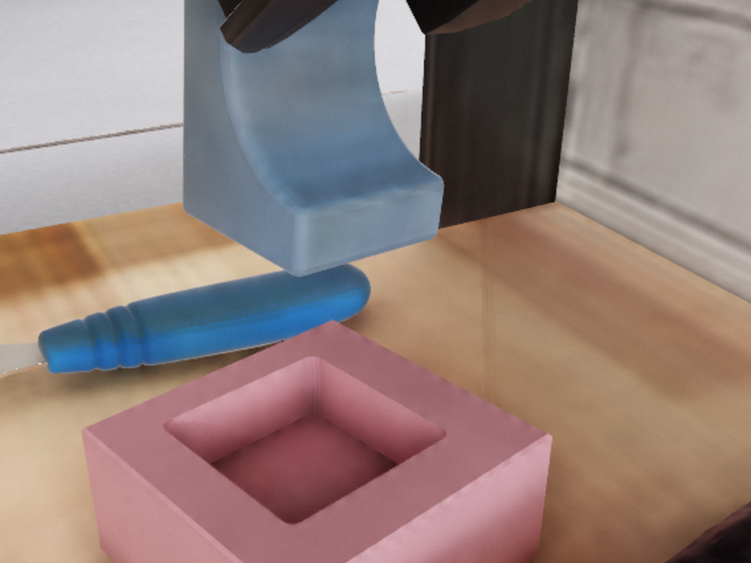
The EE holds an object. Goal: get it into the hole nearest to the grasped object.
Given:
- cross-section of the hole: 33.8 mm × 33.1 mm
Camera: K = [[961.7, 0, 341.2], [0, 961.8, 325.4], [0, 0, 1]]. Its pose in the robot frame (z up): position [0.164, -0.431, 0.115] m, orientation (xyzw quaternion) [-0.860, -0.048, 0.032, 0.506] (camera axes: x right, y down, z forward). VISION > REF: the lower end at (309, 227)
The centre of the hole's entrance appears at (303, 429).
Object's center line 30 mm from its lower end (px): (323, 35)
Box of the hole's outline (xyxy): [158, 354, 451, 527]
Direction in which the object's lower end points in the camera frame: [-0.08, 0.88, 0.46]
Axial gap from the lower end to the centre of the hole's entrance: 28.6 mm
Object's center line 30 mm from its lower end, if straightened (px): (304, 35)
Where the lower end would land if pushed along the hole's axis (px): (312, 378)
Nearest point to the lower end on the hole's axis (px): (298, 268)
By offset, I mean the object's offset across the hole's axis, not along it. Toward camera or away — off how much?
15.3 mm away from the camera.
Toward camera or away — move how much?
15.3 mm toward the camera.
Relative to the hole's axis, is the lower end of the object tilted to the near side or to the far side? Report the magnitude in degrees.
Near side, 1.1°
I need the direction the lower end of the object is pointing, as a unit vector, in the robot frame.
[-0.09, -0.03, -1.00]
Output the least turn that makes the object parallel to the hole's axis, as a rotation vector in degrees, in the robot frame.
[2, -5, 0]
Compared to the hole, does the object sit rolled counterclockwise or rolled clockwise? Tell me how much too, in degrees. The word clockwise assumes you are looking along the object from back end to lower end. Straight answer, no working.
Clockwise, 0.7°
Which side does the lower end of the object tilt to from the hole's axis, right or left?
Left
